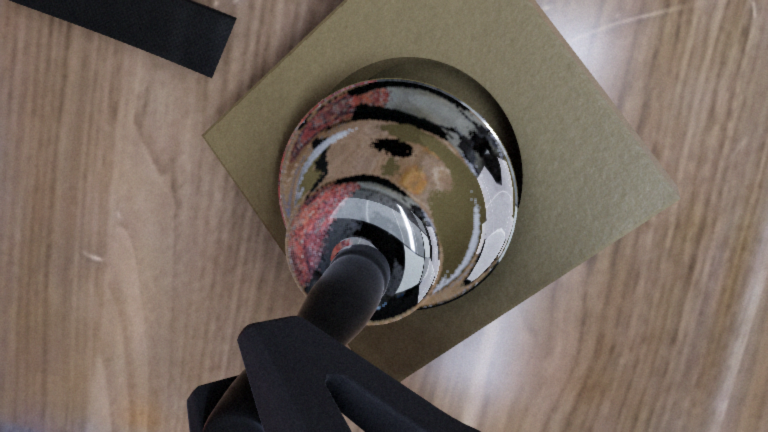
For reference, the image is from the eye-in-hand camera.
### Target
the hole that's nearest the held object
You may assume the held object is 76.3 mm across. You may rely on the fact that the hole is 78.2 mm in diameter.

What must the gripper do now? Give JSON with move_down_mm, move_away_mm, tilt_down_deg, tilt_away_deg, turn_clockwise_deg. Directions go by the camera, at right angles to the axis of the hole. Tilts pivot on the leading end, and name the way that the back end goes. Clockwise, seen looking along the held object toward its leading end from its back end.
{"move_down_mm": -5.8, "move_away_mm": 0.0, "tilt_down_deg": -13, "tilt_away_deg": 4, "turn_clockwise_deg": 0}
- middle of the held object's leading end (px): (395, 198)
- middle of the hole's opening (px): (405, 176)
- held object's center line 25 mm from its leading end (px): (378, 226)
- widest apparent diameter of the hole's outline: 234 px
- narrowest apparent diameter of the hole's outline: 220 px
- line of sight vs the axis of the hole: 20 degrees
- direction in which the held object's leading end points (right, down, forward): [0.21, -0.34, 0.92]
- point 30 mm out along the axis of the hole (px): (373, 186)
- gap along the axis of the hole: 16.0 mm
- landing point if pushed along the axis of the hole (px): (411, 192)
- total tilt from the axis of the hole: 14 degrees
